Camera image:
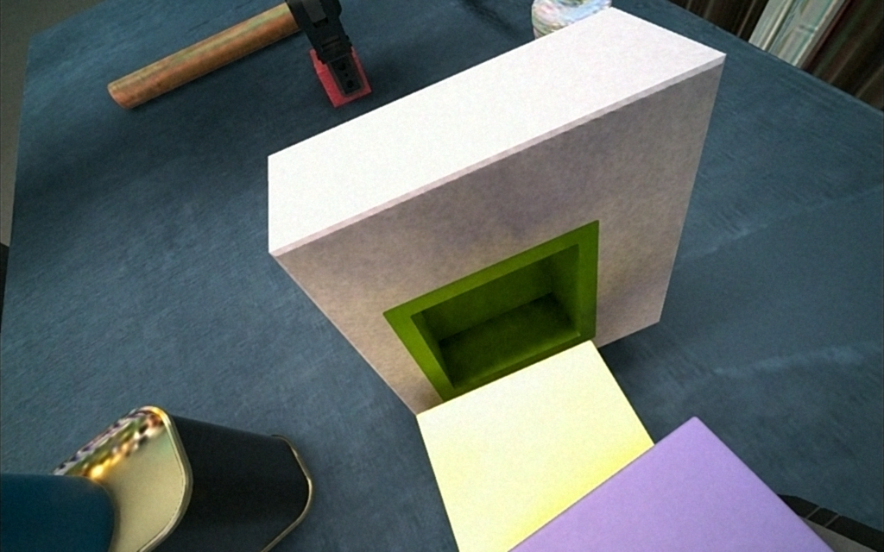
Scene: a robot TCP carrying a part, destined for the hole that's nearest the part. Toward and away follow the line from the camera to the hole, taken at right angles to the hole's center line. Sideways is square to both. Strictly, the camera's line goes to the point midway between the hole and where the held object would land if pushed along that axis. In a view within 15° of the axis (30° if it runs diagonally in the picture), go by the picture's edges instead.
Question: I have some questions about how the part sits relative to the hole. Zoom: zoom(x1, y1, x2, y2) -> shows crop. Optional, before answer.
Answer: zoom(300, 2, 850, 552)
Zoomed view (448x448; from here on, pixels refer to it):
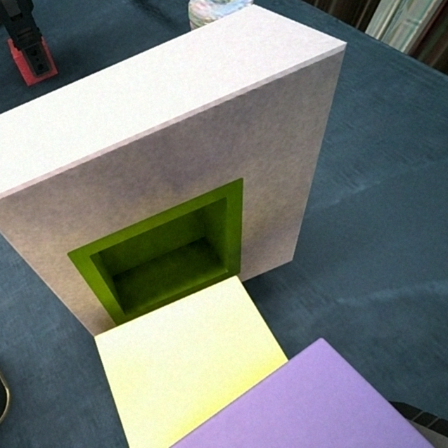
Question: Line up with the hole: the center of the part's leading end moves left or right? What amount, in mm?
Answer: left, 0.1 mm
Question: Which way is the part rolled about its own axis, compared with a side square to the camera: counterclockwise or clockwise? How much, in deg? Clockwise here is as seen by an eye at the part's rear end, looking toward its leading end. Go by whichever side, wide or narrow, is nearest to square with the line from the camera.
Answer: clockwise, 6.6 degrees
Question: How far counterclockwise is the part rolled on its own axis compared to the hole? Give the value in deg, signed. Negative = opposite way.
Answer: 0.7
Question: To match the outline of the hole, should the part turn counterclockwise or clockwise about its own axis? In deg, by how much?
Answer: clockwise, 0.7 degrees
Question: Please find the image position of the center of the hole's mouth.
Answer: [168, 264]
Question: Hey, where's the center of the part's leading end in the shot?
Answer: [242, 404]
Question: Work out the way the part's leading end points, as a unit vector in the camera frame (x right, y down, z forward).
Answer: [-0.47, -0.63, 0.62]
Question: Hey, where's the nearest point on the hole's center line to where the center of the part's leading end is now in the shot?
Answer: [241, 404]
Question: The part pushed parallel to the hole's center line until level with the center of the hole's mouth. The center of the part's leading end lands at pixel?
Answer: [169, 265]
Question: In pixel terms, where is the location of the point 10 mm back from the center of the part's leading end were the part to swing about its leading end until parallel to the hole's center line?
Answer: [260, 440]
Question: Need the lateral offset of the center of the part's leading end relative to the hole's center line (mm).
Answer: 0.2 mm
